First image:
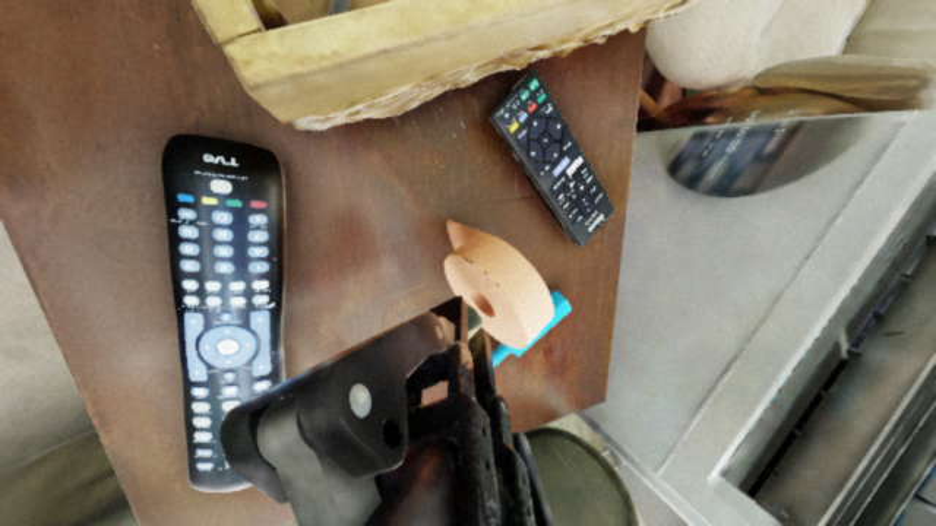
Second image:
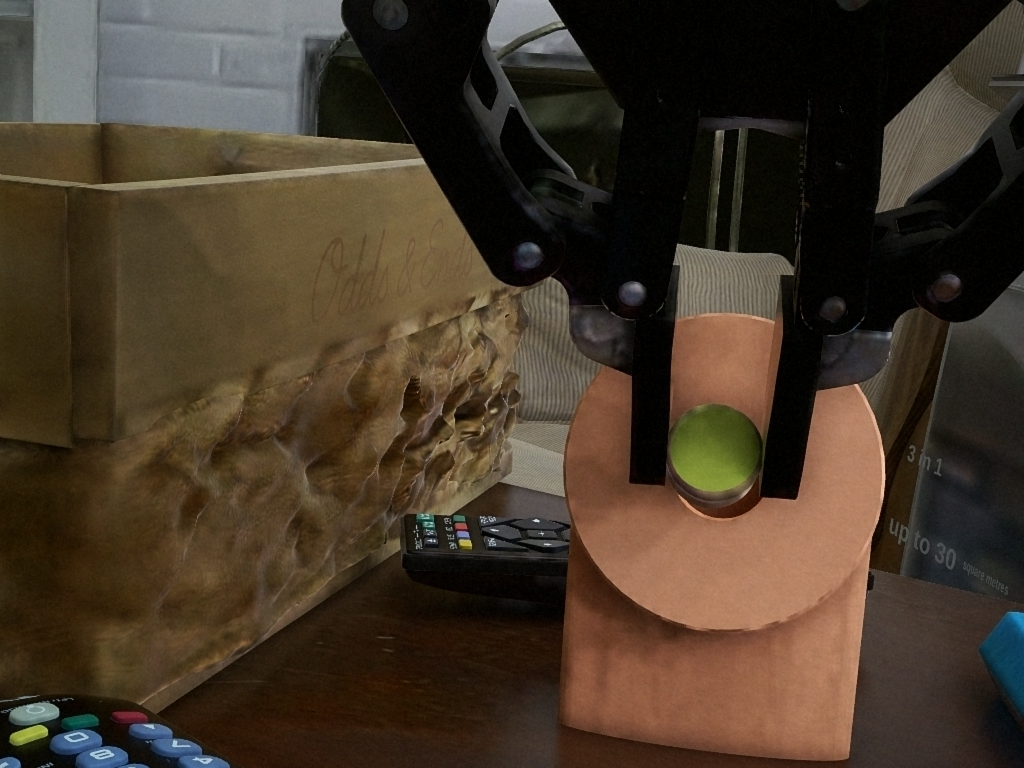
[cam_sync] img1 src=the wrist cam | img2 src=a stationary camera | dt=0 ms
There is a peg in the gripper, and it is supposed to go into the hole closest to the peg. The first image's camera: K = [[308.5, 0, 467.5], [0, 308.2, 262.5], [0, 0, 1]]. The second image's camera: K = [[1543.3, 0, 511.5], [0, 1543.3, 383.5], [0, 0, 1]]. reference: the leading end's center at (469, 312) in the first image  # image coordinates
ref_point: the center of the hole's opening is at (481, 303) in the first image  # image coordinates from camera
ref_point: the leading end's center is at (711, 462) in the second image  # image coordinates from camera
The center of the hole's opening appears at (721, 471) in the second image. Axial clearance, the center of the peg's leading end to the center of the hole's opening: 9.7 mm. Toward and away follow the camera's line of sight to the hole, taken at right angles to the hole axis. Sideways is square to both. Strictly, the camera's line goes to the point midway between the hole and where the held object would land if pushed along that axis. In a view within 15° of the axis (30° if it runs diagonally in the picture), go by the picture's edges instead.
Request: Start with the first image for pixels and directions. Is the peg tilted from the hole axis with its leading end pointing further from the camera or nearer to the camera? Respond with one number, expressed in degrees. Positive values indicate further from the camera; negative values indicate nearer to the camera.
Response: 4.2
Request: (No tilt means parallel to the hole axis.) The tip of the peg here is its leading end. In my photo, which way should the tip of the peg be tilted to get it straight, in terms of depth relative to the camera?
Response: Toward the camera
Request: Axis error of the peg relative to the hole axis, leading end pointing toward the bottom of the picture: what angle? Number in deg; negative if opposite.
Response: -6.2
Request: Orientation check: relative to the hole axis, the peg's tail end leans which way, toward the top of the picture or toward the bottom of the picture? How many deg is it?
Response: Down, 6.2°
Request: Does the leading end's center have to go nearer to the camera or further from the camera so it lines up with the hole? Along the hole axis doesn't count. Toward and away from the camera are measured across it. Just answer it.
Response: Further
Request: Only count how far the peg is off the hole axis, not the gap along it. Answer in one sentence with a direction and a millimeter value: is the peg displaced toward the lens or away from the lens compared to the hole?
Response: It is displaced 2.5 mm toward the lens.
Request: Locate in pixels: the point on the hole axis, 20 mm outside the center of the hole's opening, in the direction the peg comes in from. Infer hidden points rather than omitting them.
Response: (455, 326)
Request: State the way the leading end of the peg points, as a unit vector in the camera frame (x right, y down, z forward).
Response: [0.64, -0.62, 0.45]
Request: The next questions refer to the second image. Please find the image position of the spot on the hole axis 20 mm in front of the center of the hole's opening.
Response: (718, 473)
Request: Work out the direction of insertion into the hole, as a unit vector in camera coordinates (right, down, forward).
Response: [0.16, 0.04, 0.99]
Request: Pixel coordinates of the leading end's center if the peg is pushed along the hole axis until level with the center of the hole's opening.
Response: (713, 462)
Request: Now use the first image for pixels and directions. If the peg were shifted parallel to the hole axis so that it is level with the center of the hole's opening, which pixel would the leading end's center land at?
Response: (482, 301)
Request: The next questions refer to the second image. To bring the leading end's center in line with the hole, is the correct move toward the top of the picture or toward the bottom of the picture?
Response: Down
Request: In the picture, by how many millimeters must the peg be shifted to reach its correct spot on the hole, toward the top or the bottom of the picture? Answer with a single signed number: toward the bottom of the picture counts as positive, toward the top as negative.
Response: +2.0 mm
